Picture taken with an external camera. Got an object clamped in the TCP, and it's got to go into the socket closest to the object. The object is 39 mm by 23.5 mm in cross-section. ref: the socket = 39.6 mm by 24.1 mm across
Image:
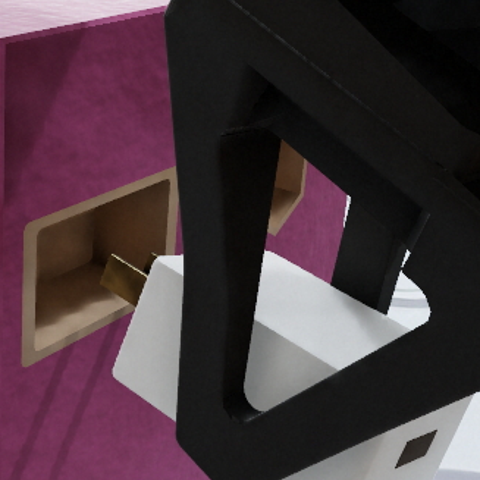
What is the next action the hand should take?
Swing the object's tail end 10 degrees up in the image, pivoting on its leading end. Twist it 15 degrees counterclockwise, as seen from its tail end. Move the object 5.2 mm toward the camera. Then guide it straight in.

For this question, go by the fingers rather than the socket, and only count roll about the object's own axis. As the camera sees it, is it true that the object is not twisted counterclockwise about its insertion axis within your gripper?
Yes

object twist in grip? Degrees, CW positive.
+10°

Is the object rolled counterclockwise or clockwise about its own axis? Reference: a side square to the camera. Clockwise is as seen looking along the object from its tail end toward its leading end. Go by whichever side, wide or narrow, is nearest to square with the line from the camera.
Counterclockwise

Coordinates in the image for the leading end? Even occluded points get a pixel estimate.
(126, 266)

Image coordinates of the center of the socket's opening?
(105, 260)

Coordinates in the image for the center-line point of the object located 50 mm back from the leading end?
(339, 400)

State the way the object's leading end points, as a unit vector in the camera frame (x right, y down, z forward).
[-0.72, -0.42, 0.56]

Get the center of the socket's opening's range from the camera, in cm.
21.1 cm

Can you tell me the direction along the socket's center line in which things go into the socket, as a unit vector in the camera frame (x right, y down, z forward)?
[-0.78, -0.26, 0.56]

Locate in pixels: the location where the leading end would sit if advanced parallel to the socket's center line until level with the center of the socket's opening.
(120, 264)

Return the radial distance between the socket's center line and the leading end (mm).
5.2 mm
